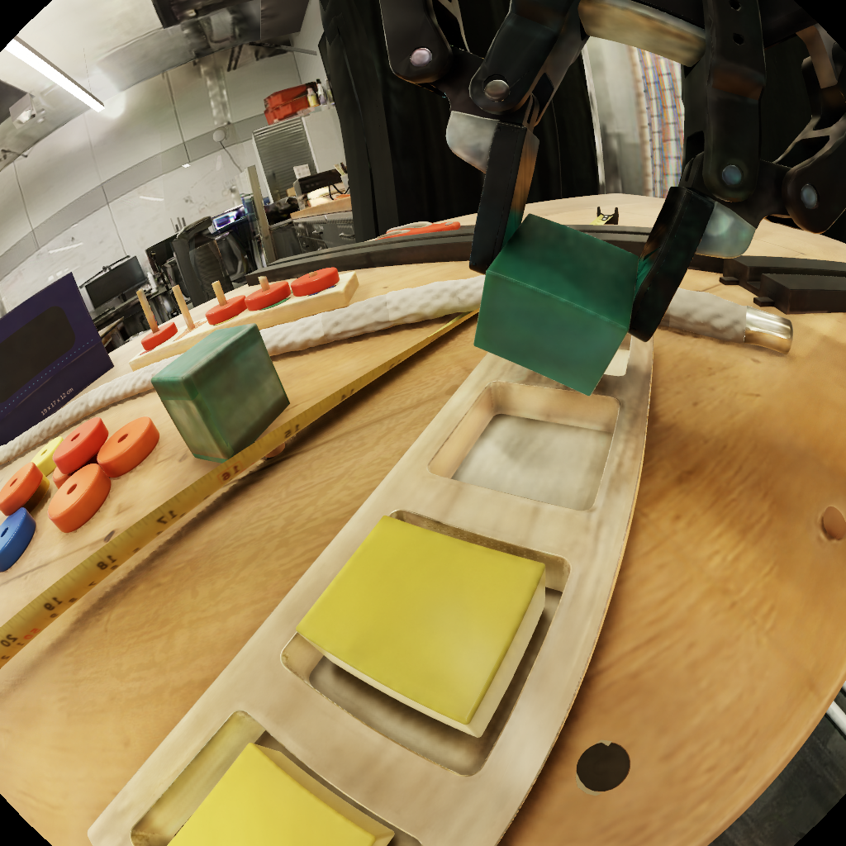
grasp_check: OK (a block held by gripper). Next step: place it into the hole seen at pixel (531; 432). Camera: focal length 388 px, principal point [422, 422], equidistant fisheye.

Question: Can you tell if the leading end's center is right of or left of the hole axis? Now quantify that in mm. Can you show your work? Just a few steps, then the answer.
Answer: Leading end at [548, 330], hole at [531, 432]
Gap along the axis ≈ 13.8 mm
Pushed straight in, it lands at [550, 373]
Its miss has a component of 21.1 px right
Scale that way ≈ 3.74 px/mm
Offset = 21.1 / 3.74 = 5.6 mm
=> Right, 5.6 mm

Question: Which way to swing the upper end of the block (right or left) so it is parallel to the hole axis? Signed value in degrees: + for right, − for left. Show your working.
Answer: Leading end at [548, 330]
20 mm back along its center line: [569, 272]
If it were straight, that would be at [542, 259]
The difference has a component of 23.7 px right
At about 4.0 px/mm, that's 23.7 / 4.0 = 5.9 mm
Its upper end leans asin(5.9 / 20) = 17° that way, so its leading end points left
=> -17

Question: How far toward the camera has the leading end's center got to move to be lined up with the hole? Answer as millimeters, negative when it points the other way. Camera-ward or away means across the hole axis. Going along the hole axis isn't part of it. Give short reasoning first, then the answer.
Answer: Leading end at [548, 330], hole at [531, 432]
Gap along the axis ≈ 13.8 mm
Pushed straight in, it lands at [550, 373]
Its miss has a component of 58.0 px away from the camera
Scale that way ≈ 2.15 px/mm
Offset = 58.0 / 2.15 = 27.0 mm
=> 27.0

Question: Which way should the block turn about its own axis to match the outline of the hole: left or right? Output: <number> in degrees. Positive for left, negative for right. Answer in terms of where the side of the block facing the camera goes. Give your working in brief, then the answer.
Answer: Across its leading end, its midline runs from [495, 308] to [601, 353]
Matched to the hole, that would run from [495, 308] to [601, 354]
So it's rolled about 1° right
=> 1

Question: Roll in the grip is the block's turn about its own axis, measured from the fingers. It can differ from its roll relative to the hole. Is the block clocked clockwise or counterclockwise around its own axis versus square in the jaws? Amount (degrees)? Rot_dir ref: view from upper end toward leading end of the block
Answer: Clockwise, 1°

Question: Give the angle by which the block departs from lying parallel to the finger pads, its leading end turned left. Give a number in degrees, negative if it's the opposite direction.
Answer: -1

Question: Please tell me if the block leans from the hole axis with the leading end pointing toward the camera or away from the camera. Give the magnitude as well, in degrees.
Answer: Away, 20°

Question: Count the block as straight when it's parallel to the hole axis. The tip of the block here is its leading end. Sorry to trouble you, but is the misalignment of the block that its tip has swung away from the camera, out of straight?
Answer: Yes

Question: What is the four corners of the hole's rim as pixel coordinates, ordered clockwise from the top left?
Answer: [490, 380], [621, 398], [591, 513], [422, 471]

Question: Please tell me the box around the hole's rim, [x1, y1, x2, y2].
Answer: [422, 380, 621, 513]

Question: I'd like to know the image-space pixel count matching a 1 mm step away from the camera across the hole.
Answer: 2.7

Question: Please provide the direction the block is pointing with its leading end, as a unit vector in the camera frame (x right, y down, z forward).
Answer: [-0.02, 0.52, 0.85]

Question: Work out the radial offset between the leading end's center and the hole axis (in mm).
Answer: 27.5 mm
